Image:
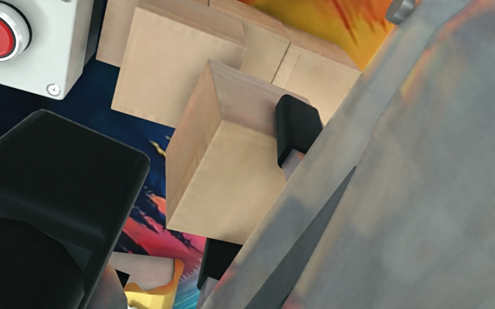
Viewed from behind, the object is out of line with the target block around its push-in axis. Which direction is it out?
Clockwise
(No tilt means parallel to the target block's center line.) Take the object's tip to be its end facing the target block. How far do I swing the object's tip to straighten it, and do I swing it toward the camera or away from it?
3°, away from the camera
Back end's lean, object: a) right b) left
a
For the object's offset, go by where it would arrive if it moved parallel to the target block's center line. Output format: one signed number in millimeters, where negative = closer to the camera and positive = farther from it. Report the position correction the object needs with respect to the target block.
-1.3
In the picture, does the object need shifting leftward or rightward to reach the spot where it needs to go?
It needs shifting rightward.
